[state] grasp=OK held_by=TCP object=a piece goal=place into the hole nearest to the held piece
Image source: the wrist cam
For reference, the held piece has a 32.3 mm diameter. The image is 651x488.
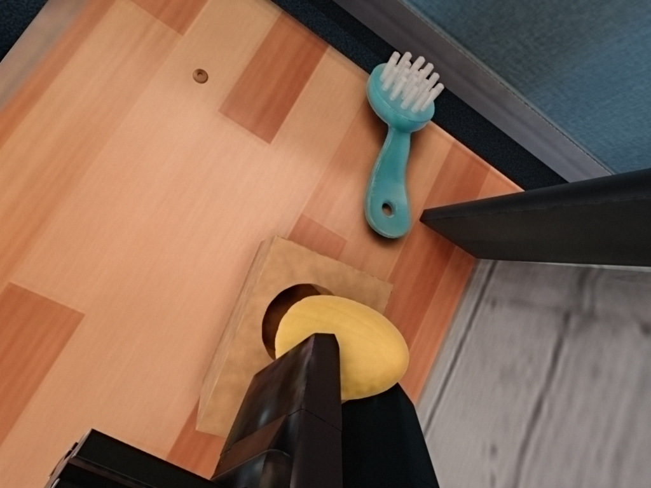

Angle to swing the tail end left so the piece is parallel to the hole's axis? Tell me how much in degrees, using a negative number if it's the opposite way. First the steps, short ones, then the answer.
Leading end at (318,342)
30 mm back along its center line: (369,352)
If it were straight, that would be at (350,369)
The difference has a component of 20.7 px right
At about 3.45 px/mm, that's 20.7 / 3.45 = 6.0 mm
Its tail end leans asin(6.0 / 30) = 12° that way, so its leading end points left
=> 12
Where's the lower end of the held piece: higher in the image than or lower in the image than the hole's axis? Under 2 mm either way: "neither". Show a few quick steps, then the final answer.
Leading end at (318,342), hole at (305,327)
Gap along the axis ≈ 10.9 mm
Pushed straight in, it lands at (310,335)
Its miss has a component of 8.6 px down in the image
Scale that way ≈ 2.66 px/mm
Offset = 8.6 / 2.66 = 3.2 mm
=> lower
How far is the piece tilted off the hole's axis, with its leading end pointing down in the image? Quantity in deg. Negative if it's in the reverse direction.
7
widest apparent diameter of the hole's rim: 90 px
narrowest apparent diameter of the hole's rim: 83 px
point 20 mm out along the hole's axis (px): (321,339)
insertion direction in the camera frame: [-0.30, 0.05, 0.95]
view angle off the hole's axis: 18°
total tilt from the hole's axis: 13°
